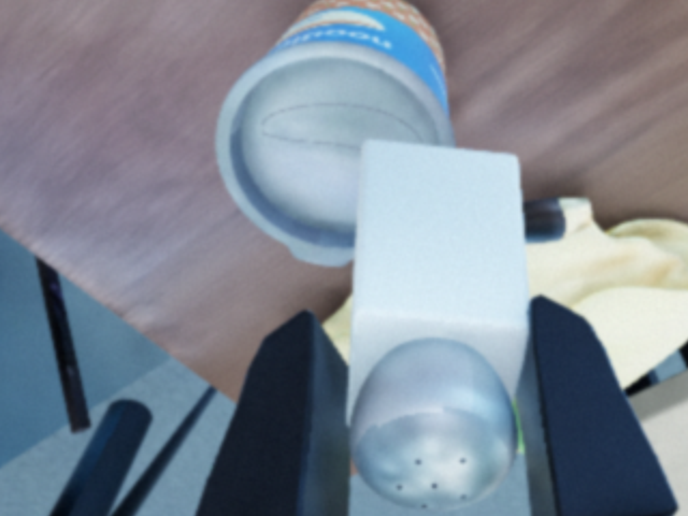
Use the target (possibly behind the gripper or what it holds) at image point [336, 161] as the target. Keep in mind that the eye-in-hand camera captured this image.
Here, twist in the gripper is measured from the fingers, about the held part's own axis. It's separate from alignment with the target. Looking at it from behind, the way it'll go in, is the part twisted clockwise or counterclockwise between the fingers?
clockwise
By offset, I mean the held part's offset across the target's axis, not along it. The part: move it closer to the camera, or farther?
Farther
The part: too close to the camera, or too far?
Too close
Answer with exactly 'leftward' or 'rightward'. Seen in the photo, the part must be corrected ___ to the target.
leftward
